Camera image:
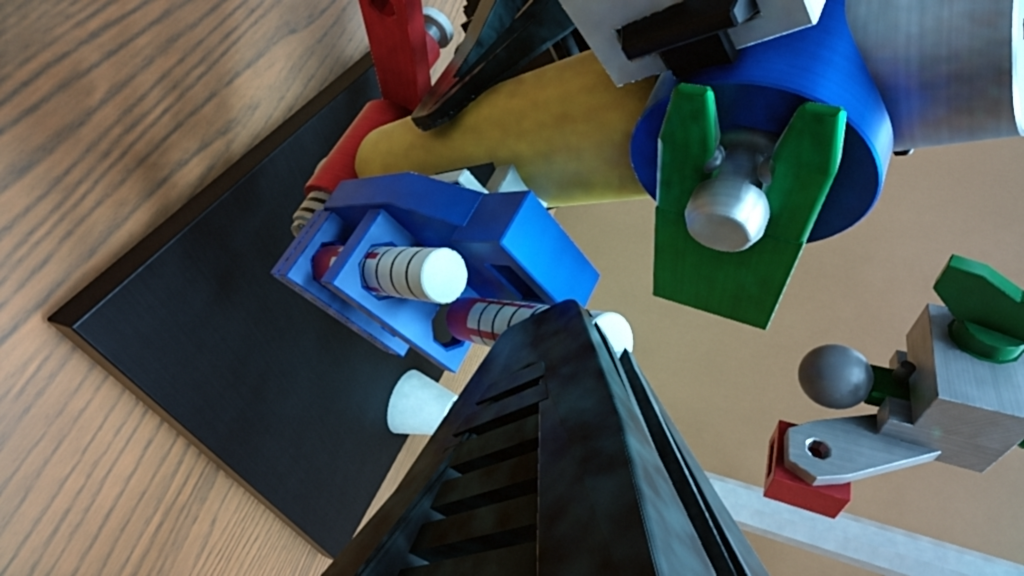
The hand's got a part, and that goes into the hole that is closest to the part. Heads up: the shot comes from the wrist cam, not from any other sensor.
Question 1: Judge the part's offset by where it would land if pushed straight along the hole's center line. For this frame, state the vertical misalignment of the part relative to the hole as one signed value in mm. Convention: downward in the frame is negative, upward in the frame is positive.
+2 mm
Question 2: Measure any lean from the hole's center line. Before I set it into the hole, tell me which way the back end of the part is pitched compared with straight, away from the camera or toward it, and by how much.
Toward the camera by 11°
